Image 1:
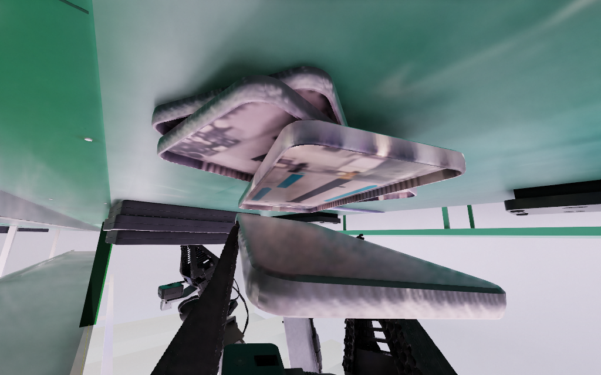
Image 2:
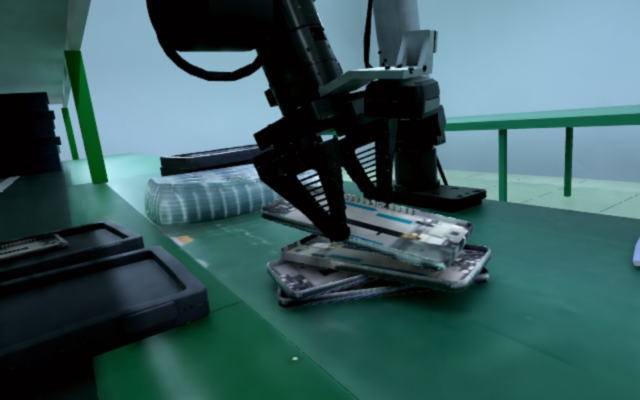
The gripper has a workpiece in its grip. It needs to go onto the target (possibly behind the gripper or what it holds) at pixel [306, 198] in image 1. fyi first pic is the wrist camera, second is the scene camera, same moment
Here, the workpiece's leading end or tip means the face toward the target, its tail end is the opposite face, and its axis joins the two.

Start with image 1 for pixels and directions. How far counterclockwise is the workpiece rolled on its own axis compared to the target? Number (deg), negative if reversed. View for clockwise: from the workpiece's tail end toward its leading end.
2

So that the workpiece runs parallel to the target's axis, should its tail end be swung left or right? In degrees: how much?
Right, 8°

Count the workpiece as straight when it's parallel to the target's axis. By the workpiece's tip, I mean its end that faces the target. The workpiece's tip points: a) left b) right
b

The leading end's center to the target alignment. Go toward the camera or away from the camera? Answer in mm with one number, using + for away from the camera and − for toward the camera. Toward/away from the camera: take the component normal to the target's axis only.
12.4

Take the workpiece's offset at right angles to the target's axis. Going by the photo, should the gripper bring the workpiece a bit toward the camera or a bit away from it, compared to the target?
A bit away from the camera, 12.4 mm.

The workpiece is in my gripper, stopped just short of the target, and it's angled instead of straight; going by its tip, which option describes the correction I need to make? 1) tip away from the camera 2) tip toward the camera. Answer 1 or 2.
1

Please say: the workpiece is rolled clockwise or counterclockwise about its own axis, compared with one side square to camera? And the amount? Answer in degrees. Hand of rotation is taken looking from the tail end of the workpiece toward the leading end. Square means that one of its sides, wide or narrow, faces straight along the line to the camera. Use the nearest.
Clockwise, 20°

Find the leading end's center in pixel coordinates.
(304, 230)

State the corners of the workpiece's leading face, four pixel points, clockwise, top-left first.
(236, 211), (313, 223), (522, 291), (255, 273)

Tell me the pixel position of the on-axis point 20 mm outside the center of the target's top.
(305, 228)

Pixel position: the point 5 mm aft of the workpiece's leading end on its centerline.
(303, 239)

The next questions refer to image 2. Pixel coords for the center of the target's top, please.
(377, 248)

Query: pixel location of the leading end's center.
(360, 224)

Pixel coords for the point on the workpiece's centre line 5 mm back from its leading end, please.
(361, 219)

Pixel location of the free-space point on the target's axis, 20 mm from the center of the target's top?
(375, 226)

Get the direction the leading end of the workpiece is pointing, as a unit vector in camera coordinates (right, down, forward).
[0.01, 0.93, 0.37]

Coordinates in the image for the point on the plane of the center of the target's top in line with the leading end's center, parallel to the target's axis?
(362, 249)

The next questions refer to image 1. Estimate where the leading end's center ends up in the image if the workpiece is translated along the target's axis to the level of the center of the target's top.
(305, 194)

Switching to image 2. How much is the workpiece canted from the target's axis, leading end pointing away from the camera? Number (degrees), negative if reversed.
10

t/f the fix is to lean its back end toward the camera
false

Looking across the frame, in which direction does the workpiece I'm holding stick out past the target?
To the left.

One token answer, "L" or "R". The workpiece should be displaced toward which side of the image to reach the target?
R
